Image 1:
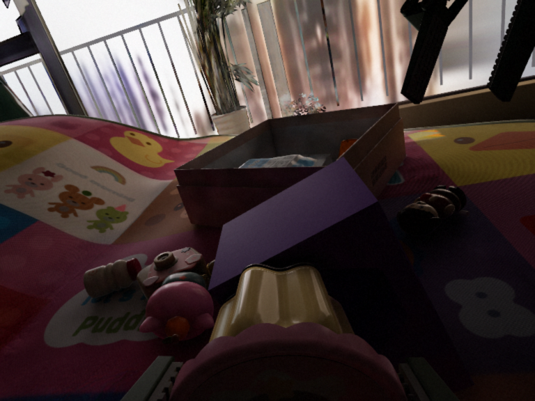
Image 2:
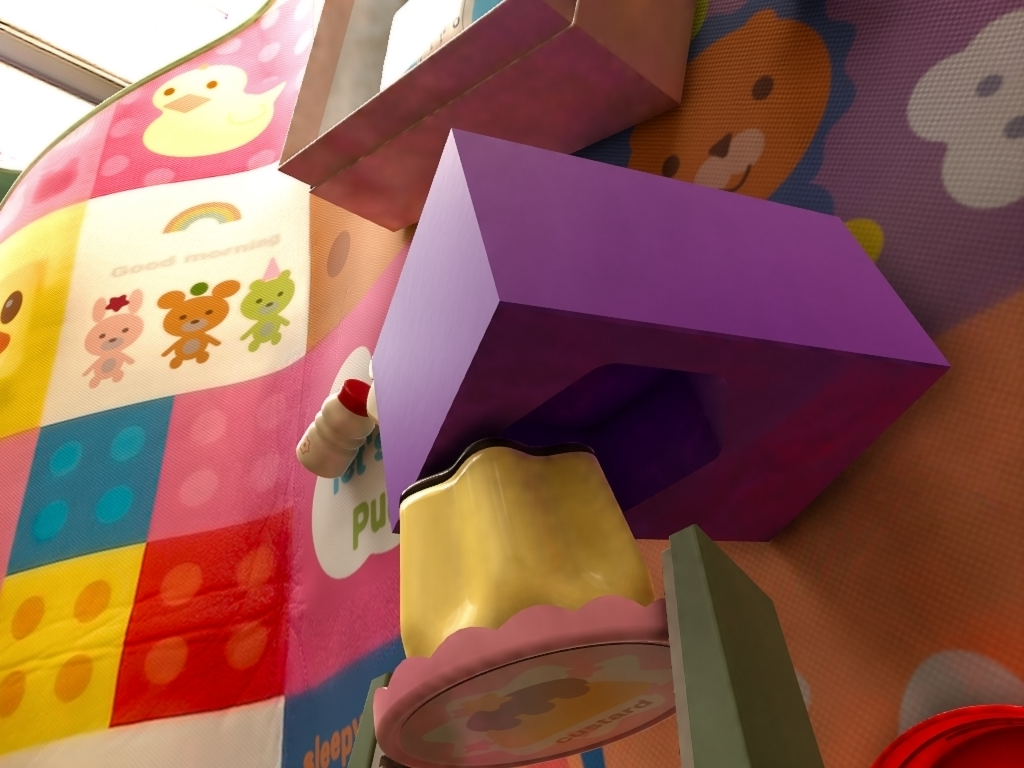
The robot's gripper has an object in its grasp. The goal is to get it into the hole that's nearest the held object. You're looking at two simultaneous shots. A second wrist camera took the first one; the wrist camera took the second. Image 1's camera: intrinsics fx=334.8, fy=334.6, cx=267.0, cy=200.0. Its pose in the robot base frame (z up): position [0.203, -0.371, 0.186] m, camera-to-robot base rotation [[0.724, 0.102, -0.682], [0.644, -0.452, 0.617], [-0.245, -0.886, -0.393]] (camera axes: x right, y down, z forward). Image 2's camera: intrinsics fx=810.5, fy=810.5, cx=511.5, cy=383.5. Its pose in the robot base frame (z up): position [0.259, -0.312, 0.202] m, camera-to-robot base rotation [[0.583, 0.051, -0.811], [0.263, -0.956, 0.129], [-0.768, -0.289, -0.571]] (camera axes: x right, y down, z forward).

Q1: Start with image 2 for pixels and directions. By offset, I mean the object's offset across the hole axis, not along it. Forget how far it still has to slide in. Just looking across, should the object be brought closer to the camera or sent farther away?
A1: closer
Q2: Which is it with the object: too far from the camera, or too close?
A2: Too far from the camera, 1 mm.
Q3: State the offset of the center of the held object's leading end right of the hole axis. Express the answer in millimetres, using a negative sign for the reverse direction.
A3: -23
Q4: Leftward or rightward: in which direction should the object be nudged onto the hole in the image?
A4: Rightward
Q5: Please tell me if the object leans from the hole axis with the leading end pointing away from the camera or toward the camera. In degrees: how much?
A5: 1° toward
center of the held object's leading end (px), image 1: (280, 305)
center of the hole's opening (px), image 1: (338, 319)
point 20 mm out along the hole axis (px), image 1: (351, 366)
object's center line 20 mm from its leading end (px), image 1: (283, 352)
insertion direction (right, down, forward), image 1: [-0.01, -0.40, 0.92]
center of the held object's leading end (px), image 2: (502, 493)
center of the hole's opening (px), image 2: (613, 447)
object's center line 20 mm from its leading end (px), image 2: (524, 586)
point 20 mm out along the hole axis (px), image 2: (644, 535)
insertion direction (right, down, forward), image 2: [-0.20, -0.74, 0.64]
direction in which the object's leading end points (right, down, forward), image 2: [-0.20, -0.75, 0.63]
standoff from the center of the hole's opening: 2 mm
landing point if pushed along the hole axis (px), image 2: (500, 483)
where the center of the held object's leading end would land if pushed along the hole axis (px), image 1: (280, 300)
